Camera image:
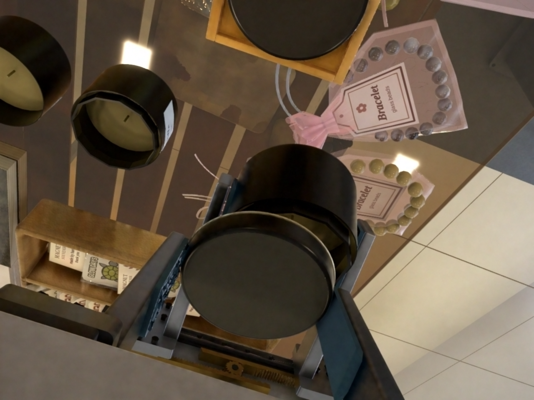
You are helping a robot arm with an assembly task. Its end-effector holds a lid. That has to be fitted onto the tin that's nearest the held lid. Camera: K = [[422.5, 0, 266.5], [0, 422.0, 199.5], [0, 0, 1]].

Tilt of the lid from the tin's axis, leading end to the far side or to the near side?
far side
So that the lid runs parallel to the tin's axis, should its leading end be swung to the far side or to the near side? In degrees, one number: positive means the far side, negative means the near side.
-10
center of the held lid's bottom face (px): (258, 273)
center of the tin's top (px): (286, 256)
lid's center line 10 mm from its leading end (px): (254, 289)
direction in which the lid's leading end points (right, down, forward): [0.13, -0.54, 0.83]
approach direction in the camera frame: [0.14, -0.67, 0.72]
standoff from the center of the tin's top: 12.0 mm
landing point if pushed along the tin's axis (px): (262, 252)
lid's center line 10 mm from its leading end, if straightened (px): (254, 291)
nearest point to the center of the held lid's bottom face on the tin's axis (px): (283, 277)
